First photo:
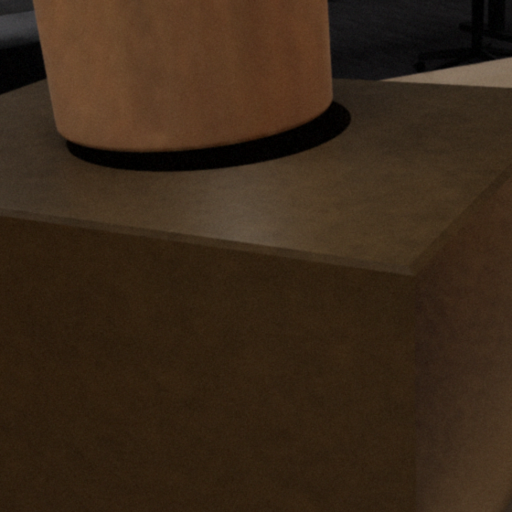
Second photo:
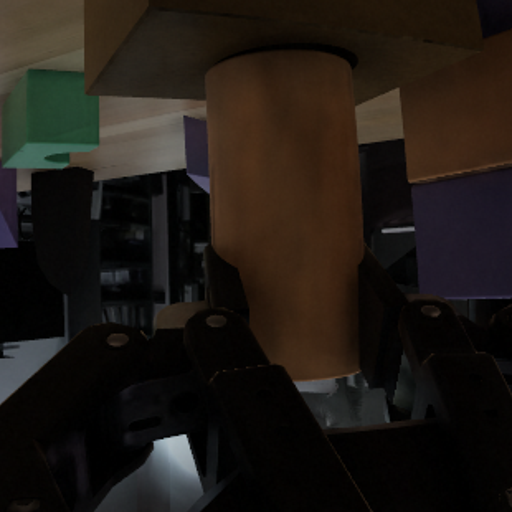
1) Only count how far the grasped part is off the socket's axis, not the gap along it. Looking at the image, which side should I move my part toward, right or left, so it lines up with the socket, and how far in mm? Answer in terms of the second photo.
Right, 1.8 mm
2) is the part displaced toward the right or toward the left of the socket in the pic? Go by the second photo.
toward the left
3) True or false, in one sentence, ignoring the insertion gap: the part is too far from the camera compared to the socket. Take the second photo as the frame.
False, it is not too far from the camera.
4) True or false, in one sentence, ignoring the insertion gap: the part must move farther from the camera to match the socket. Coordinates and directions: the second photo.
True, it must move farther from the camera.
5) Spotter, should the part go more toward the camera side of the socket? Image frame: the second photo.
No
